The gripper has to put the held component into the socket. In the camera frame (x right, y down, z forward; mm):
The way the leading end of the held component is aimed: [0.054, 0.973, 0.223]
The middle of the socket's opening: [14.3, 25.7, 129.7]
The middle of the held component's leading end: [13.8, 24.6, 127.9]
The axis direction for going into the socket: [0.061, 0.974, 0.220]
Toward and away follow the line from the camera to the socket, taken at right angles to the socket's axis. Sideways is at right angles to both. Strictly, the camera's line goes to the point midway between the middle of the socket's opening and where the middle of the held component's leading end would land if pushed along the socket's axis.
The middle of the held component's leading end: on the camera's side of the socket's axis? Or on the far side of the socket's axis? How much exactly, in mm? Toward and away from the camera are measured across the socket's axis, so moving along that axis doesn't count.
Camera's side, 2 mm
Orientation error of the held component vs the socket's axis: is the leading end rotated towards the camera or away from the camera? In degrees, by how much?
Away, 0.2°
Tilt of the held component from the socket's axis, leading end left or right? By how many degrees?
Left, 0.4°
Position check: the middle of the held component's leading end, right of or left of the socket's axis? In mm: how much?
0 mm
